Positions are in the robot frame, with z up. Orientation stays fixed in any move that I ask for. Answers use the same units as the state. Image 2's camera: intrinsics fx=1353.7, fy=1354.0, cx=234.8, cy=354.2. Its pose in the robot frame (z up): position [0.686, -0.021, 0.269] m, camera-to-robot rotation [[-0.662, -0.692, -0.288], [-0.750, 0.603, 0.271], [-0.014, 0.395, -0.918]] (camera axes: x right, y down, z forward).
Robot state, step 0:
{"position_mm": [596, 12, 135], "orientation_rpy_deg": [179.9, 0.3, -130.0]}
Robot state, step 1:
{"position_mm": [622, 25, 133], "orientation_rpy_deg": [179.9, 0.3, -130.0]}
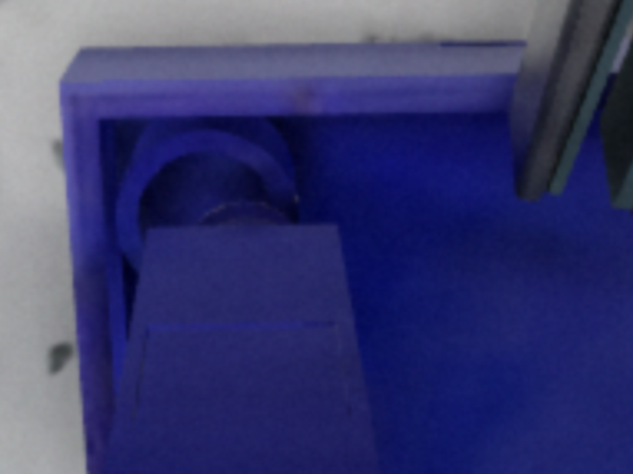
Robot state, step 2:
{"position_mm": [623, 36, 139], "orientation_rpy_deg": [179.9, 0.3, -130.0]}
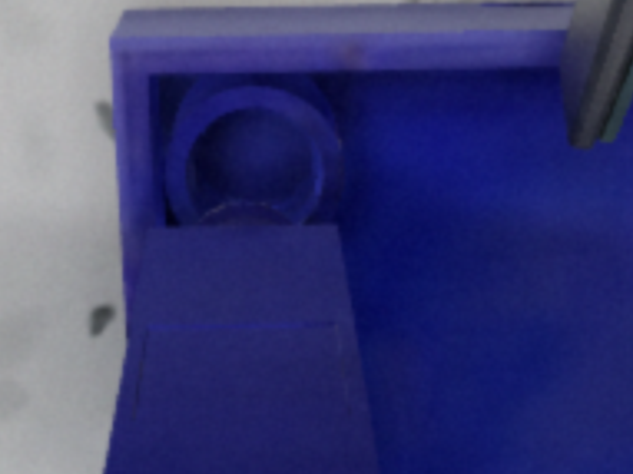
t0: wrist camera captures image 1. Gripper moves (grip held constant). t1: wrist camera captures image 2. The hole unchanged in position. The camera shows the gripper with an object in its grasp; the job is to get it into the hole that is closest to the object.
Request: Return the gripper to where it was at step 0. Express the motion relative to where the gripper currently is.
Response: [-27, -24, -4]
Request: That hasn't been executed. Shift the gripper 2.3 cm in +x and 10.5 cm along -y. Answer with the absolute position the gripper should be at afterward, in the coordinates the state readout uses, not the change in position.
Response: [646, -69, 139]
